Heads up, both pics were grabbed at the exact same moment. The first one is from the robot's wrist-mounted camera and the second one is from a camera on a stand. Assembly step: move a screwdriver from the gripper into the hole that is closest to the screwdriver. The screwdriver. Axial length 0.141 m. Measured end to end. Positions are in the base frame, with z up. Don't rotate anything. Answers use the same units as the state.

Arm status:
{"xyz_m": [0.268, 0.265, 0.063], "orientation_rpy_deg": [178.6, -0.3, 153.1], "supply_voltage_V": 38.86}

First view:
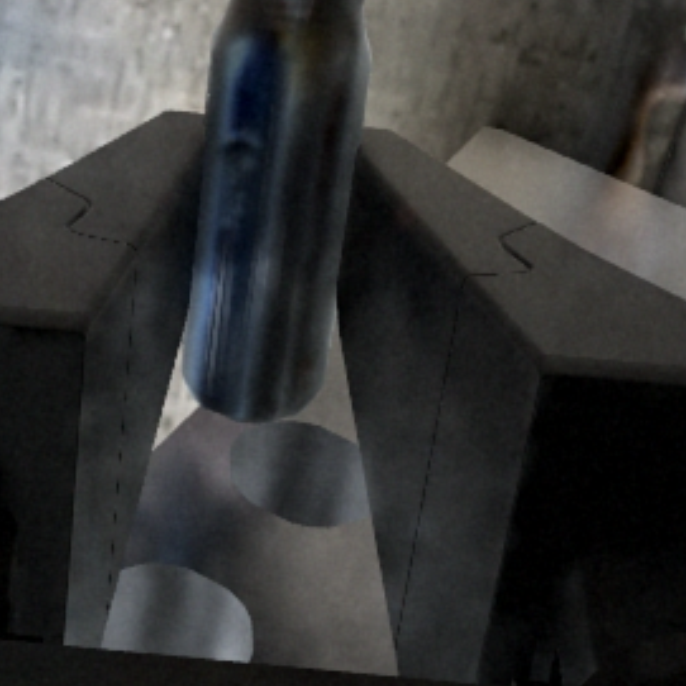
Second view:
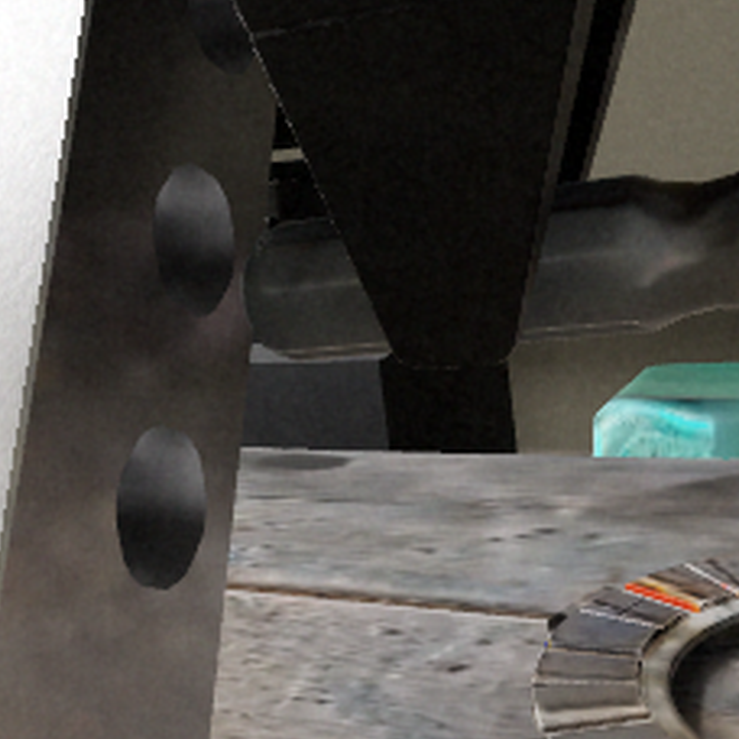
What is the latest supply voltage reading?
38.86 V

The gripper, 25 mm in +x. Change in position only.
[0.025, 0.000, 0.000]
